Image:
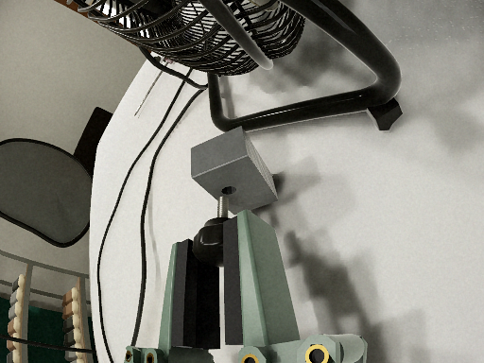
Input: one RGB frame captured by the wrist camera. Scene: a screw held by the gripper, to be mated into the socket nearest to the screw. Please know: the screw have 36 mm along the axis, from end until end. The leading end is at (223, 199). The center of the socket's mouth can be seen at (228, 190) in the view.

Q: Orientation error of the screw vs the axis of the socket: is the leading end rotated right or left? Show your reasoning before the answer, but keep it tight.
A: Leading end at (223, 199)
30 mm back along its center line: (222, 250)
If it were straight, that would be at (230, 253)
The difference has a component of 7.2 px left
At about 2.15 px/mm, that's 7.2 / 2.15 = 3.3 mm
Its tail end leans asin(3.3 / 30) = 6° that way, so its leading end points right
Answer: right
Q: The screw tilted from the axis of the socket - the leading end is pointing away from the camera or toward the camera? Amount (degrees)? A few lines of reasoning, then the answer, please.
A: Leading end at (223, 199)
30 mm back along its center line: (222, 250)
If it were straight, that would be at (230, 253)
The difference has a component of 2.9 px toward the camera
At about 0.67 px/mm, that's 2.9 / 0.67 = 4.3 mm
Its tail end leans asin(4.3 / 30) = 8° that way, so its leading end points away from the camera
Answer: away, 8°
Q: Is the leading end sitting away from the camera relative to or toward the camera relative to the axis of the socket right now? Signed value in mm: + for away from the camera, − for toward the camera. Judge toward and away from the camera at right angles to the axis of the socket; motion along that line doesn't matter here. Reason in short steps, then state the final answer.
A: Leading end at (223, 199), socket at (228, 190)
Gap along the axis ≈ 1.6 mm
Pushed straight in, it lands at (222, 197)
Its miss has a component of 5.8 px away from the camera
Scale that way ≈ 1.01 px/mm
Offset = 5.8 / 1.01 = 5.7 mm
Answer: +5.7
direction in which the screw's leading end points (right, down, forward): [-0.03, -0.73, 0.68]
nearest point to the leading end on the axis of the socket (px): (229, 193)
